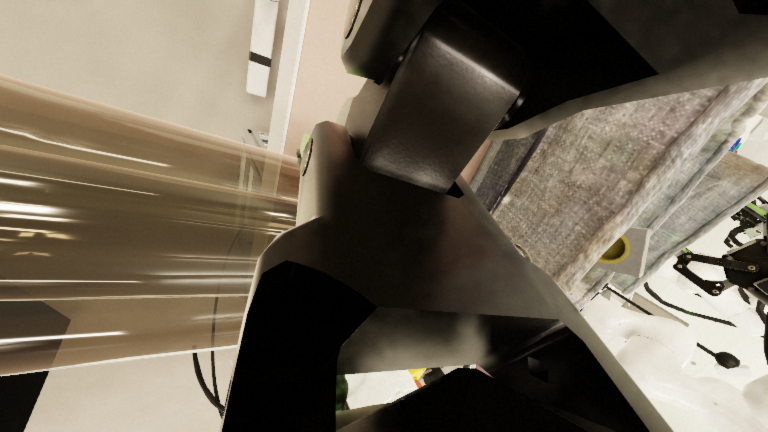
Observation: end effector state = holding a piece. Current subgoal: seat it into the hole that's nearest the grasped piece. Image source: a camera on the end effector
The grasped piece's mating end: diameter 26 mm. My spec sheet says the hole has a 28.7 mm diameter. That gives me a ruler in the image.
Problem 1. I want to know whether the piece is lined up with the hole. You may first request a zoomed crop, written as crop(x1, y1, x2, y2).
crop(460, 150, 690, 380)
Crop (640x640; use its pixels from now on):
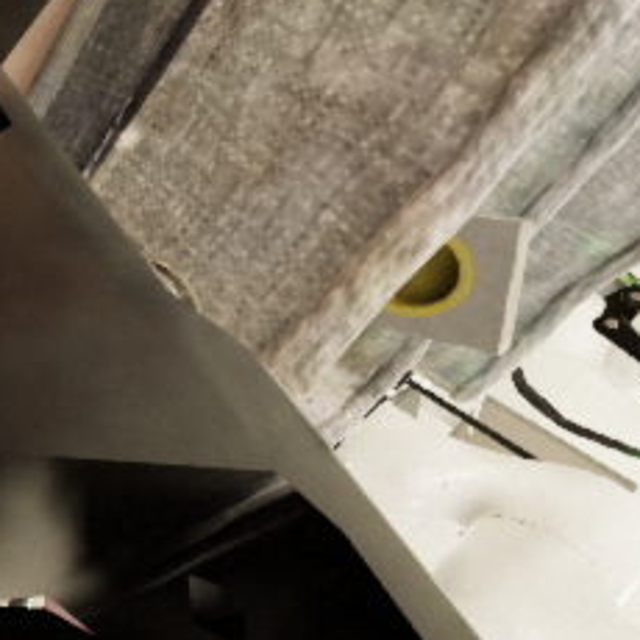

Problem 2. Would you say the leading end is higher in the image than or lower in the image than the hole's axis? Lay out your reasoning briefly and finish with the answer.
Leading end at (142, 320), hole at (406, 267)
Gap along the axis ≈ 183.9 mm
Pushed straight in, it lands at (411, 247)
Its miss has a component of 19.9 px up in the image
Scale that way ≈ 2.77 px/mm
Offset = 19.9 / 2.77 = 7.2 mm
Answer: Higher

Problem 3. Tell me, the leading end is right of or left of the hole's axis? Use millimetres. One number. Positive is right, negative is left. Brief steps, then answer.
Leading end at (142, 320), hole at (406, 267)
Gap along the axis ≈ 183.9 mm
Pushed straight in, it lands at (411, 247)
Its miss has a component of 4.8 px right
Scale that way ≈ 3.61 px/mm
Offset = 4.8 / 3.61 = 1.3 mm
Answer: 1.3

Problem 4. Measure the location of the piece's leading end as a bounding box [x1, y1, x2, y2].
[85, 259, 206, 383]
